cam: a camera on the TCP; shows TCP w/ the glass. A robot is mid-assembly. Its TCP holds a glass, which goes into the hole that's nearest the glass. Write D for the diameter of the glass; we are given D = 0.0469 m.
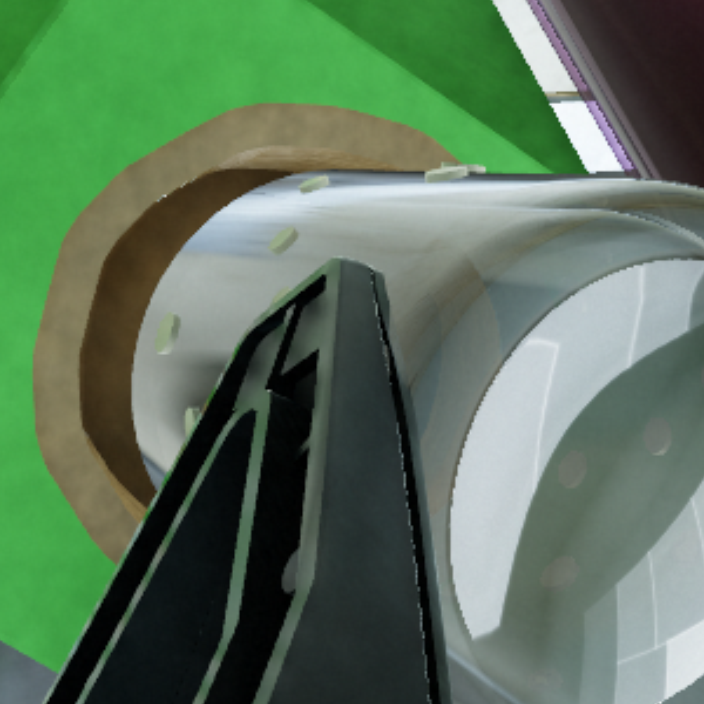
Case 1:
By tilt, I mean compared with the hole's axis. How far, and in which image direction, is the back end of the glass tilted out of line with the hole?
13° to the right
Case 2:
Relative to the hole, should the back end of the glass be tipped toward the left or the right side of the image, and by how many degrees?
Toward the left side, 13 degrees
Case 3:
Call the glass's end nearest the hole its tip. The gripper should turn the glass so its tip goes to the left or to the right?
So the tip goes to the right.
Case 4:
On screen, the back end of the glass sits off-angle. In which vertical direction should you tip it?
Up
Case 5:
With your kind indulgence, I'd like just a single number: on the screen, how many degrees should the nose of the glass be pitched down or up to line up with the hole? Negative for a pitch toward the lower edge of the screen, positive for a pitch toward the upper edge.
-6°
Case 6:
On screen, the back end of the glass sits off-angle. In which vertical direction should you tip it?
Up
